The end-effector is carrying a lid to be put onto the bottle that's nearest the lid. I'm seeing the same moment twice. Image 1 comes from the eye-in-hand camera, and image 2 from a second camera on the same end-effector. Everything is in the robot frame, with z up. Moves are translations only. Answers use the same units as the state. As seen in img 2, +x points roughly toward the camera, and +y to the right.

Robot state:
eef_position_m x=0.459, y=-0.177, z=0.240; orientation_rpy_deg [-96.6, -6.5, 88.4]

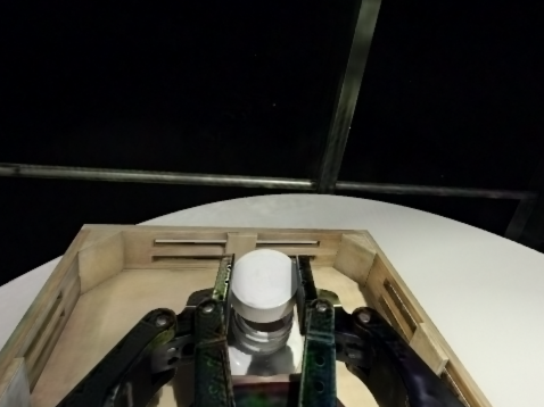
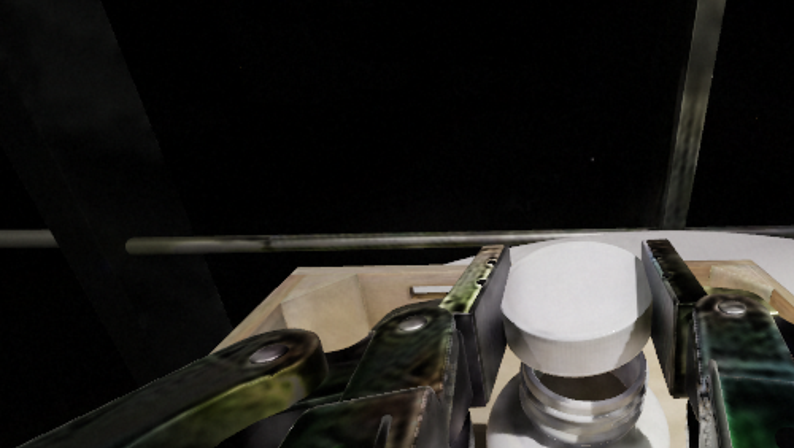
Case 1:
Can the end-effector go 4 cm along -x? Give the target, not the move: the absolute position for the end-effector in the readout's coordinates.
x=0.419, y=-0.177, z=0.240
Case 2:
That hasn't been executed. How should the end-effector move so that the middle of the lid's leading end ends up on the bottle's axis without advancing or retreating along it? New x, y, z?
x=0.459, y=-0.174, z=0.240
